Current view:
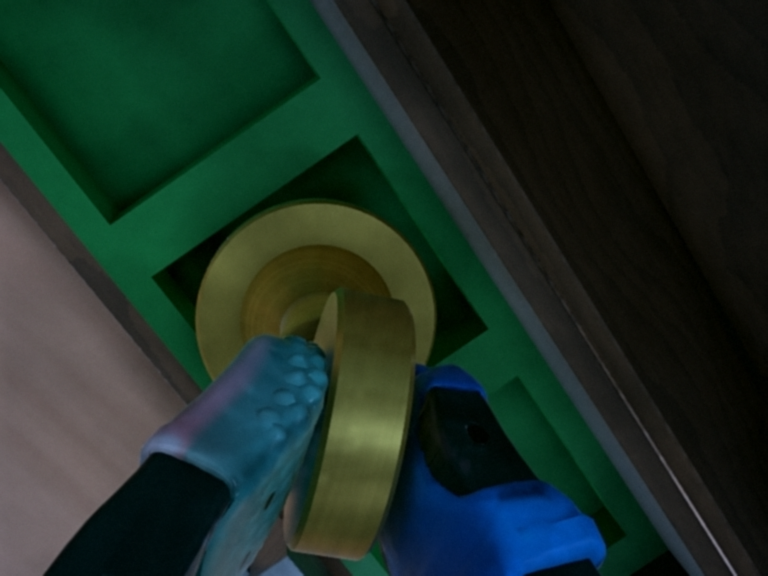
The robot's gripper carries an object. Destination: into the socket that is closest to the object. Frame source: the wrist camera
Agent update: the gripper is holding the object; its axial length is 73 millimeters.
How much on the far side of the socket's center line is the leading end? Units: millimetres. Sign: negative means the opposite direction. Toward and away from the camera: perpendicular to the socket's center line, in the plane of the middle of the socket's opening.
0.0
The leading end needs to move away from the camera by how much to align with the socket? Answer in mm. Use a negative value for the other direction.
0.0
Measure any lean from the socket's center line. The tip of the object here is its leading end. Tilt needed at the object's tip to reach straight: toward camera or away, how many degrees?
Toward, 6°
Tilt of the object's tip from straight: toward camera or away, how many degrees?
Away, 6°
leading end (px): (316, 314)
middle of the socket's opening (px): (325, 303)
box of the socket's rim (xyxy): [149, 131, 490, 460]
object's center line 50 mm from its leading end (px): (339, 397)
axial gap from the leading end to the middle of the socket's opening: 4.7 mm
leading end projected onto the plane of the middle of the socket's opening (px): (314, 306)
